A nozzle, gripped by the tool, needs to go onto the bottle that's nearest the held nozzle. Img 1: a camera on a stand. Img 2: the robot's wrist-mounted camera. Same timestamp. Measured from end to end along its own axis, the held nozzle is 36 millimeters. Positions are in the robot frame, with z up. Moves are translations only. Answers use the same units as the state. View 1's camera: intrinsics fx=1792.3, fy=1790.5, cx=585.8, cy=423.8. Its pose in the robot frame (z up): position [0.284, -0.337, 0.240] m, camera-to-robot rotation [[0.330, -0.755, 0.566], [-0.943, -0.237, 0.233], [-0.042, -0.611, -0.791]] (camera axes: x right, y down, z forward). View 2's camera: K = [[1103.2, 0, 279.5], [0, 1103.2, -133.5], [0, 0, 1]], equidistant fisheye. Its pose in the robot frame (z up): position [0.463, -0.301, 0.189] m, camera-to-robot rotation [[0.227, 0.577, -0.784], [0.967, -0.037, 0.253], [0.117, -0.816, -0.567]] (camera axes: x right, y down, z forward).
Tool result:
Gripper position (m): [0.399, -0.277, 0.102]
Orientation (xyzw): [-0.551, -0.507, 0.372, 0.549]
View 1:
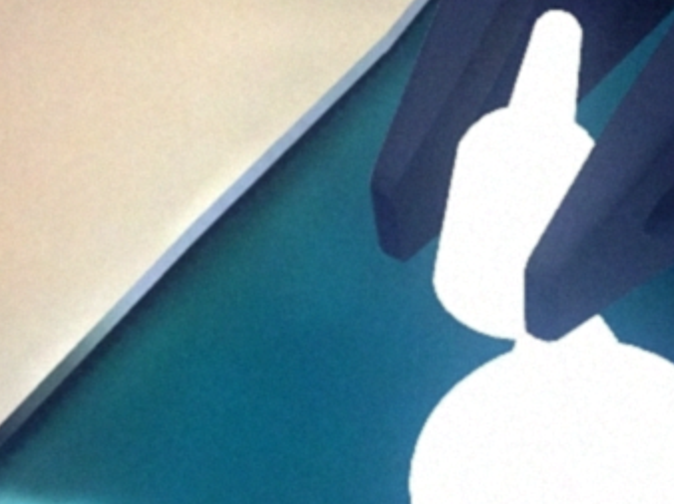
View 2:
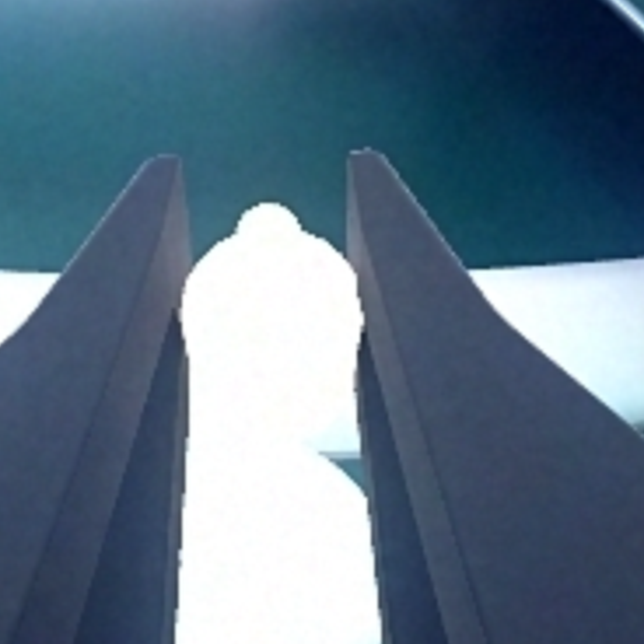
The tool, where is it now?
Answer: [0.399, -0.277, 0.102]
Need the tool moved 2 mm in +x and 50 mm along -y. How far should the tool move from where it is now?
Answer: [0.002, -0.050, 0.000]
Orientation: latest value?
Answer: [-0.551, -0.507, 0.372, 0.549]
